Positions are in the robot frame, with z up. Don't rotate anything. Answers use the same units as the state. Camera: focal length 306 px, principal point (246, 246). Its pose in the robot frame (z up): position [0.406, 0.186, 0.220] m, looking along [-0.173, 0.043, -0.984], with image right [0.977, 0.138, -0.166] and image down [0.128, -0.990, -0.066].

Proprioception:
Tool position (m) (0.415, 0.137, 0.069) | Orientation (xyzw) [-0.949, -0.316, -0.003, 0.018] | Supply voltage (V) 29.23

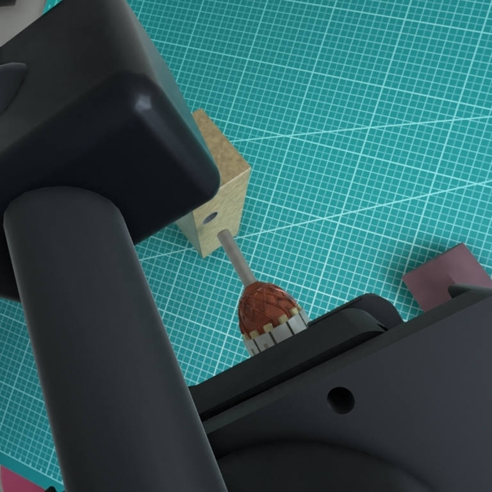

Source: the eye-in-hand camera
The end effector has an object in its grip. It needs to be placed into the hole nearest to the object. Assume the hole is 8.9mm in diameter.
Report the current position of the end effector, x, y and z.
(0.415, 0.137, 0.069)
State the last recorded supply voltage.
29.23 V
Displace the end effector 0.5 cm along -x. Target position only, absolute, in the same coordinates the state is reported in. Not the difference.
(0.410, 0.137, 0.069)
